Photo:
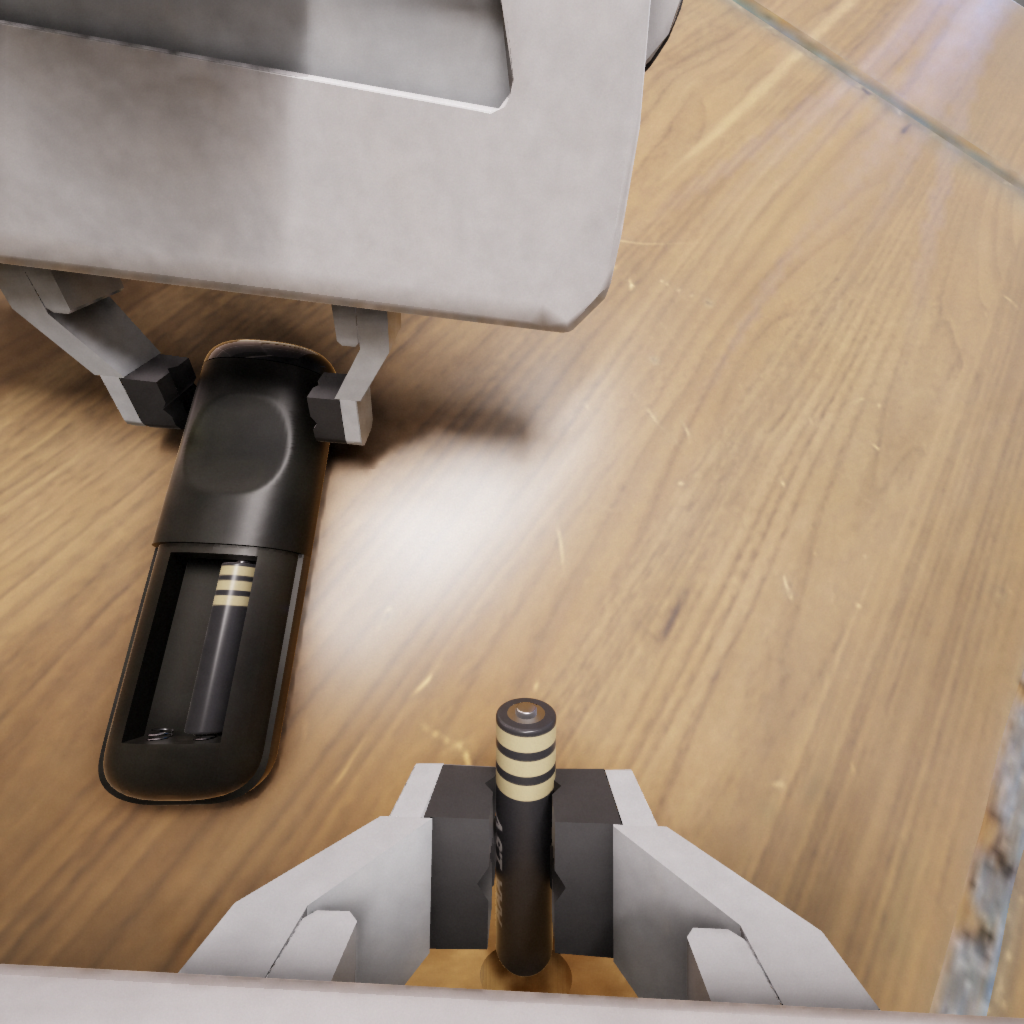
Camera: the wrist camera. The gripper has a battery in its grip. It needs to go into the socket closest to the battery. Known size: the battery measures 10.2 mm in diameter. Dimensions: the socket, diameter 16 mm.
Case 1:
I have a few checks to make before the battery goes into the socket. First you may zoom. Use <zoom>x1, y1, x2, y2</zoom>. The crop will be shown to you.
<zoom>330, 644, 710, 1024</zoom>
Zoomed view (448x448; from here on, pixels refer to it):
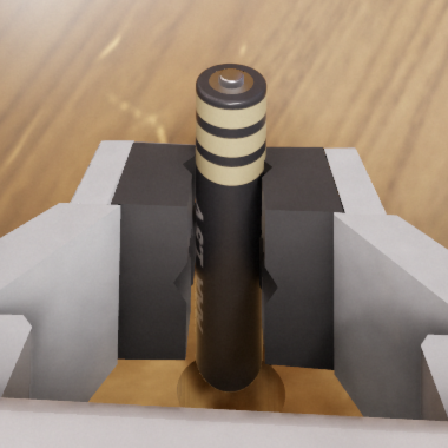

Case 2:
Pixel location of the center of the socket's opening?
[230, 388]

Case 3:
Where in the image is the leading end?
[228, 354]

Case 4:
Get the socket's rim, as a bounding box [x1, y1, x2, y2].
[177, 351, 285, 434]

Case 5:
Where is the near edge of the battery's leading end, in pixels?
[228, 394]

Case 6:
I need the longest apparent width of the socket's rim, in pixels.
109 px

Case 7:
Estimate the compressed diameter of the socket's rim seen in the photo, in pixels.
82 px

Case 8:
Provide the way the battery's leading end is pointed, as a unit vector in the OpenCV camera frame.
[0.00, 1.00, 0.10]

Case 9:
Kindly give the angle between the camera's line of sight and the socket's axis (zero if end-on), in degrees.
59.3 degrees

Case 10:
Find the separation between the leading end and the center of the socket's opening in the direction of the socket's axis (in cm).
0.4 cm

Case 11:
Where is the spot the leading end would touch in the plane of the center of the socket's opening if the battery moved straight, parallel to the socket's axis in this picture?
[228, 386]

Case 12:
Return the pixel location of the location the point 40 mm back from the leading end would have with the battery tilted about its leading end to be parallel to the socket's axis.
[230, 67]

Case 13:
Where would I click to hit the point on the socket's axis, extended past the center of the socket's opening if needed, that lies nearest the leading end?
[231, 355]

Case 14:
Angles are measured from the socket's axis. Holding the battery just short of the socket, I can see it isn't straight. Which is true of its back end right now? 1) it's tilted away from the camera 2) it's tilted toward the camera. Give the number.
2

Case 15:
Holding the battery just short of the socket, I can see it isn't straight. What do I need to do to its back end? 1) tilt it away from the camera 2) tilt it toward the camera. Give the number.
1

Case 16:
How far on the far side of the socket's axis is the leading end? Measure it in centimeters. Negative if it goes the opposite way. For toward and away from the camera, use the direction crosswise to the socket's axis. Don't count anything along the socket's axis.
0.0
